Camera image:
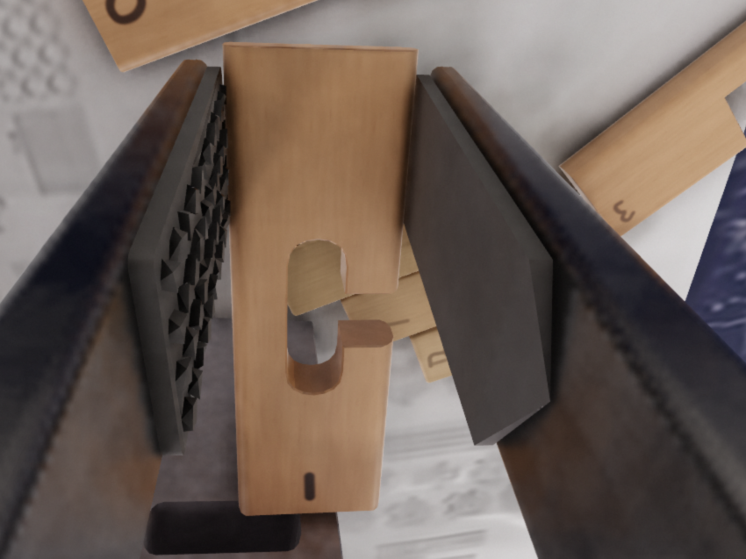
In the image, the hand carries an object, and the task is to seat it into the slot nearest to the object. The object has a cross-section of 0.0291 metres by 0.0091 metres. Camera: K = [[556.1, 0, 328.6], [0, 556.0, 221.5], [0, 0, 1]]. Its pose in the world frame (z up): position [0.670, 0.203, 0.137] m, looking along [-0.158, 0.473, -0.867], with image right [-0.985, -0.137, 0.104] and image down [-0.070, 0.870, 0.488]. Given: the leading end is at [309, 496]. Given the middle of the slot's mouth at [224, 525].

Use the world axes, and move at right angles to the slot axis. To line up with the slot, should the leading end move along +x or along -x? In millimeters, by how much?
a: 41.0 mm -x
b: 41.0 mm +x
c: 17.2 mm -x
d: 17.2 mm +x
d
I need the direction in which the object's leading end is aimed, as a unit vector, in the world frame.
[-0.09, 0.99, 0.14]
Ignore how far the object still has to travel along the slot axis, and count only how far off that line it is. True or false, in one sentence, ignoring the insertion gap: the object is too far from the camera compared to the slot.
True, it is too far from the camera.
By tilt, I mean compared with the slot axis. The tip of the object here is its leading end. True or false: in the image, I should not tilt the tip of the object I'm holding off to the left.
False
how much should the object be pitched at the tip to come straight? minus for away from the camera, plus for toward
-7°
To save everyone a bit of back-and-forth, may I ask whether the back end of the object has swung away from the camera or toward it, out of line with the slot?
Away
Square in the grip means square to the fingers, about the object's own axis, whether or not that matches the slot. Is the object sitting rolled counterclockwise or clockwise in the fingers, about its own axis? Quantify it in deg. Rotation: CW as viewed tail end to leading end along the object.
counterclockwise, 1 deg
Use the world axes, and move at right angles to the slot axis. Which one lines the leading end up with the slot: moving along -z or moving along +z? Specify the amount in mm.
+z, 4.1 mm
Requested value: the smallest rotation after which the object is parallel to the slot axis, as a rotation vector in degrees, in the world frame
[-8, 0, -5]
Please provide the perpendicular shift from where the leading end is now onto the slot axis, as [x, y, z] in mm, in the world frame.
[17.2, 0.0, 4.1]
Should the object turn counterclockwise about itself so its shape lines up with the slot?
yes
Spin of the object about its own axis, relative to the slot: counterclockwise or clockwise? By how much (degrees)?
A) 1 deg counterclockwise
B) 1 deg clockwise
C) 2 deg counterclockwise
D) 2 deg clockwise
D
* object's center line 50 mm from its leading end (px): [314, 284]
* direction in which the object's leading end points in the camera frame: [-0.03, 0.93, 0.36]
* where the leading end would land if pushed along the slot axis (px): [307, 506]
